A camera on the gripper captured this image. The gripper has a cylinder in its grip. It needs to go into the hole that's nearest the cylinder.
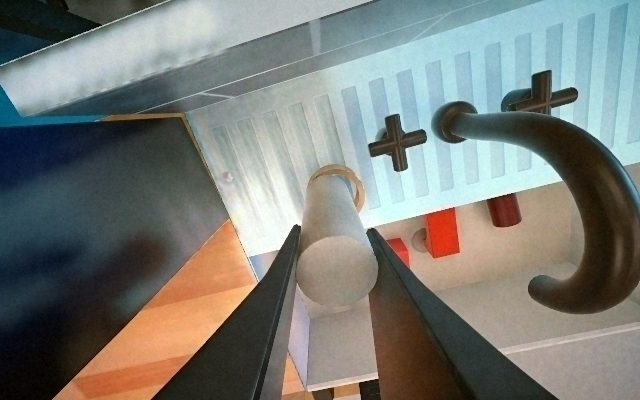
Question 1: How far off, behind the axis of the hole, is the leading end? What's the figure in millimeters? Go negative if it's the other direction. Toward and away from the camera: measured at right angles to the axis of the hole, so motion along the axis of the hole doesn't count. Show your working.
Leading end at [327, 195], hole at [335, 197]
Gap along the axis ≈ 0.3 mm
Pushed straight in, it lands at [327, 195]
Its miss has a component of 3.2 px toward the viewer
Scale that way ≈ 1.39 px/mm
Offset = 3.2 / 1.39 = 2.3 mm
Answer: -2.3

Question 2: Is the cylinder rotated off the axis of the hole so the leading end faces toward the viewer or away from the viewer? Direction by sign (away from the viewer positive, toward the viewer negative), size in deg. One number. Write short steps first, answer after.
If it were straight, the cylinder would be seen about 19° from end-on
It's seen about 18° from end-on
Its tail end leans 19 - 18 = 1° toward the viewer, so its leading end points away from the viewer
Answer: 1

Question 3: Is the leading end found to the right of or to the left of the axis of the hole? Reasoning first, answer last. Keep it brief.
Leading end at [327, 195], hole at [335, 197]
Gap along the axis ≈ 0.3 mm
Pushed straight in, it lands at [327, 195]
Its miss has a component of 7.8 px to the left
Scale that way ≈ 1.47 px/mm
Offset = 7.8 / 1.47 = 5.3 mm
Answer: Left

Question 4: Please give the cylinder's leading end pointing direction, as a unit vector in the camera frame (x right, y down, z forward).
[-0.01, -0.32, 0.95]
